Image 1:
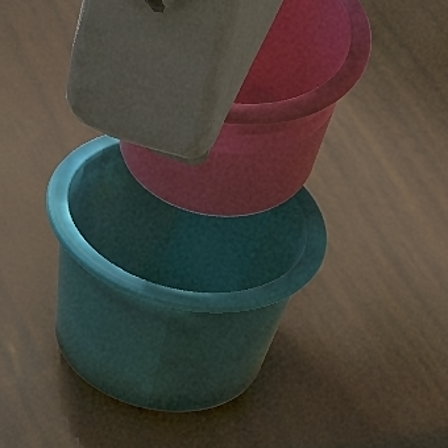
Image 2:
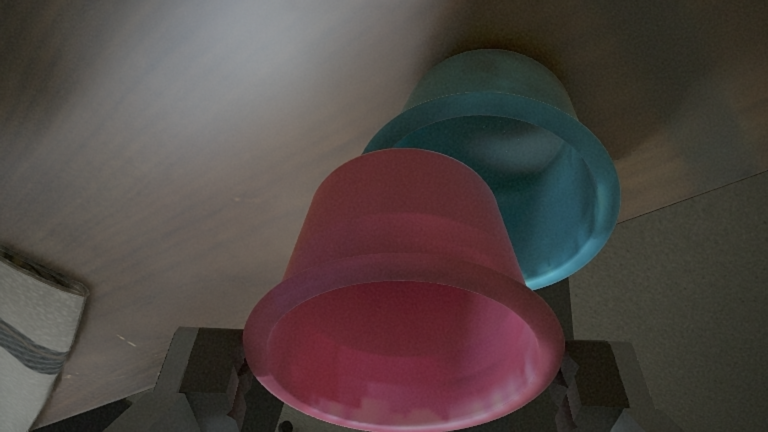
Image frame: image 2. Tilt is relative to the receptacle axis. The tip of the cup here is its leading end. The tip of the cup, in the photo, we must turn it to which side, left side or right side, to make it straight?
right
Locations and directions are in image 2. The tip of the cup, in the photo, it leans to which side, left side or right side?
left
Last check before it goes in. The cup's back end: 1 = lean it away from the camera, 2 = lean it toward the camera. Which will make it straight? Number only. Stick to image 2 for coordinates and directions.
2
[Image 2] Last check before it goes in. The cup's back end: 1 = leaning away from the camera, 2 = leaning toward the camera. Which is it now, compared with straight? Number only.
1
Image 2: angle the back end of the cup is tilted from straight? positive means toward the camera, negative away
-2°
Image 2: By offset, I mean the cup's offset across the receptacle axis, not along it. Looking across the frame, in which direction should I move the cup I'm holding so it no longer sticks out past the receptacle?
To the right.
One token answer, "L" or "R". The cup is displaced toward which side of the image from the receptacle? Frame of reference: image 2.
L
